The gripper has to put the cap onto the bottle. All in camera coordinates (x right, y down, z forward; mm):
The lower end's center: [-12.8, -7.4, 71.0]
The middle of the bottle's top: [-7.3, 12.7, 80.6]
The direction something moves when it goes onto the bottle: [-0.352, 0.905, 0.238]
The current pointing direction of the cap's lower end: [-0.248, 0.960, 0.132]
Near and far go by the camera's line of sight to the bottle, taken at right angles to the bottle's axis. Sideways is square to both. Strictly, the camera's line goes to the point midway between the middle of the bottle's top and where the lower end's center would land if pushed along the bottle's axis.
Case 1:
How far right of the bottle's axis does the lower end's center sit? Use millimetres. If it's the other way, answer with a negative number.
-12.9
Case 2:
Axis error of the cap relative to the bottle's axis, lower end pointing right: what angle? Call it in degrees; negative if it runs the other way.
6
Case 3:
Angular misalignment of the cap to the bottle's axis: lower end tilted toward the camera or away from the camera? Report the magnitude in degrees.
toward, 7°
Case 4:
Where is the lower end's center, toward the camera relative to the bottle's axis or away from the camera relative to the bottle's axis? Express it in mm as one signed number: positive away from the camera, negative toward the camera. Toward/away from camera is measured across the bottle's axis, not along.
-3.9
